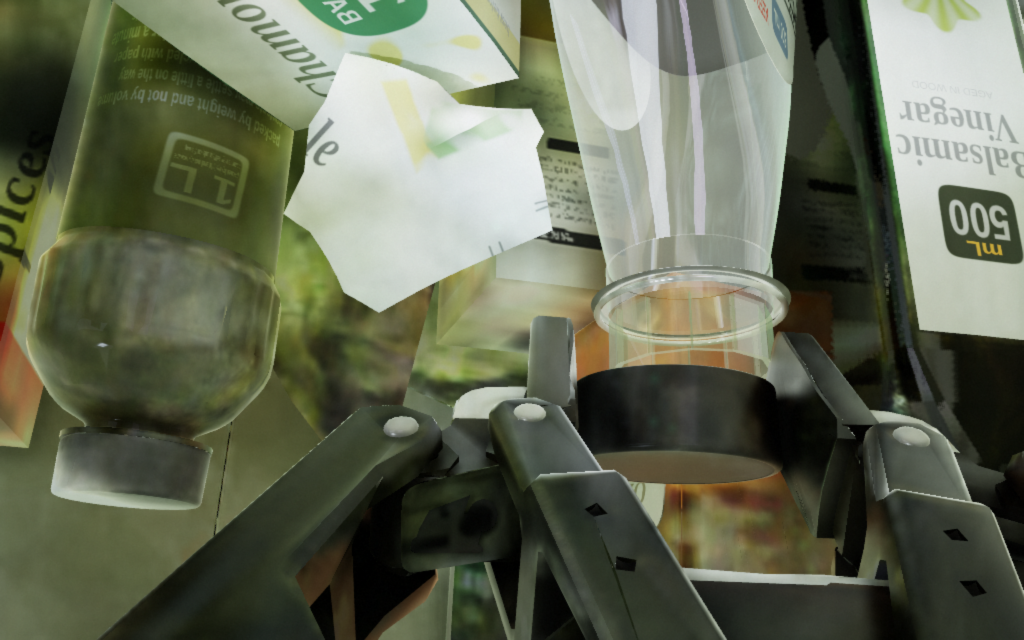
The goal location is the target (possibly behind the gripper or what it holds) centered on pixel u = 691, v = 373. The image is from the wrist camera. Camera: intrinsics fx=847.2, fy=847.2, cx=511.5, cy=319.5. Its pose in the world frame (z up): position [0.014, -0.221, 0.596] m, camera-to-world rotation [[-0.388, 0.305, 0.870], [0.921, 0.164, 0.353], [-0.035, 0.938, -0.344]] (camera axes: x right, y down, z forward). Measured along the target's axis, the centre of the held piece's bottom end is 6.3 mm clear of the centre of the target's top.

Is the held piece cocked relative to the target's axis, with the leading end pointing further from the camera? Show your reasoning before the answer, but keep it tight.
Leading end at (671, 389)
10 mm back along its center line: (672, 441)
If it were straight, that would be at (672, 441)
The difference has a component of 0.3 px further from the camera
At about 1.14 px/mm, that's 0.3 / 1.14 = 0.3 mm
Its back end leans asin(0.3 / 10) = 2° that way, so its leading end points nearer to the camera
Answer: No

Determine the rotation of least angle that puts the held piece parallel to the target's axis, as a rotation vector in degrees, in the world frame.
[0, -2, 0]

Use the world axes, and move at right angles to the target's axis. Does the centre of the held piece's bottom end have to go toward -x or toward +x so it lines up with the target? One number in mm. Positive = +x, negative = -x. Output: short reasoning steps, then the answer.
Move to the right ≈ 4.0 mm, along [-0.56, 0.83, 0.00]
Move further from the camera ≈ 10.8 mm, along [0.83, 0.56, 0.00]
x: 4.0 × -0.56 + 10.8 × 0.83 = 6.7 mm
Answer: 6.7

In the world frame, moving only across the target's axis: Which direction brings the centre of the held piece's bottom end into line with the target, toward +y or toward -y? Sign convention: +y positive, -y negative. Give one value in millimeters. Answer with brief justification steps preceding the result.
Move to the right ≈ 4.0 mm, along [-0.56, 0.83, 0.00]
Move further from the camera ≈ 10.8 mm, along [0.83, 0.56, 0.00]
y: 4.0 × 0.83 + 10.8 × 0.56 = 9.4 mm
Answer: 9.4

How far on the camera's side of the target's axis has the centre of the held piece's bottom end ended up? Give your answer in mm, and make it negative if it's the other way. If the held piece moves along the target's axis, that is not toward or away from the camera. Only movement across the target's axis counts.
10.8

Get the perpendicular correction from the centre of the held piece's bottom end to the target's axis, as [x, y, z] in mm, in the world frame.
[6.7, 9.4, 0.0]

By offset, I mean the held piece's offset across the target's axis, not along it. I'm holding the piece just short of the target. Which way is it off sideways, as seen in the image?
Left.

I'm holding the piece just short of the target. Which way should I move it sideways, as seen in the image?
Right.

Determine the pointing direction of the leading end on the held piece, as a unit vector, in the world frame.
[-0.03, -0.01, -1.00]
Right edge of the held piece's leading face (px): (775, 389)
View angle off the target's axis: 73°
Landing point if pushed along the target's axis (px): (670, 358)
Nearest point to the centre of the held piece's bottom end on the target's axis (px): (692, 403)
